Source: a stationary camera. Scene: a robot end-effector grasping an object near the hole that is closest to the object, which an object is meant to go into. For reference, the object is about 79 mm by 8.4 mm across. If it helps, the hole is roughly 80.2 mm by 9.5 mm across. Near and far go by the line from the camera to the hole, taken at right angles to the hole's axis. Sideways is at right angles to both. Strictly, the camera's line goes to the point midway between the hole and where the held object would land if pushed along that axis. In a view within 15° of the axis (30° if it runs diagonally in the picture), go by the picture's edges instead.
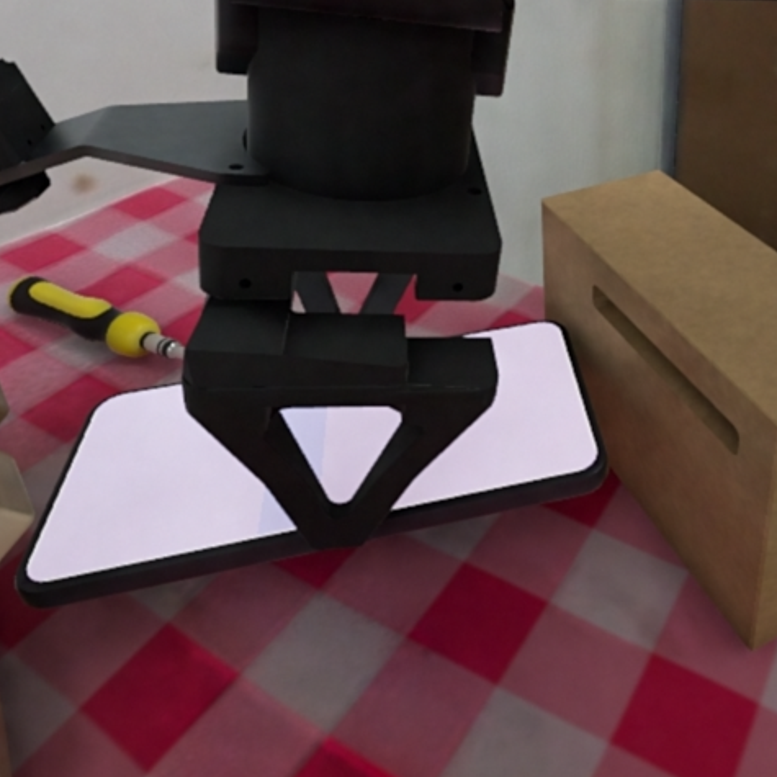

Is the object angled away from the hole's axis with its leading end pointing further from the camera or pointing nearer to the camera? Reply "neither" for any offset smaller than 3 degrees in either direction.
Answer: nearer

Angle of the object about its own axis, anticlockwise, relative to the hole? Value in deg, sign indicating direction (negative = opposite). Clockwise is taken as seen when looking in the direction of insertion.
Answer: -0.7

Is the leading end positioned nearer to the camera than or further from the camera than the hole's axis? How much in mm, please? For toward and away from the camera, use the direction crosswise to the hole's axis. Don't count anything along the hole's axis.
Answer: 41.1 mm further

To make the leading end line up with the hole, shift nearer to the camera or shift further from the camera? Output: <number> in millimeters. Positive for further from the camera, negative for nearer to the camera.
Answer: -41.1

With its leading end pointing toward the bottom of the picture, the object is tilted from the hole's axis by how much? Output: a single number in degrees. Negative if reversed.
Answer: 9.0

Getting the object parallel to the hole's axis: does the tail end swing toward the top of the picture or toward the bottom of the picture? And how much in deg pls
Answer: 9.0 degrees down

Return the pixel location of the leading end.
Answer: (587, 392)

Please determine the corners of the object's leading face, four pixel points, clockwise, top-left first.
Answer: (566, 321), (611, 460), (612, 478), (567, 338)

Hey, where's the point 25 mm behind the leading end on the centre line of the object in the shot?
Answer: (514, 405)

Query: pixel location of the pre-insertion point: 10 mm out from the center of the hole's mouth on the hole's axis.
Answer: (627, 370)

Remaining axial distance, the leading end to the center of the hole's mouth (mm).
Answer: 8.6 mm

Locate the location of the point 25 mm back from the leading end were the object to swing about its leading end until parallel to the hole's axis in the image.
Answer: (519, 416)

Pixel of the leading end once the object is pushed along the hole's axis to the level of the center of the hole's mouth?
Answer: (609, 384)
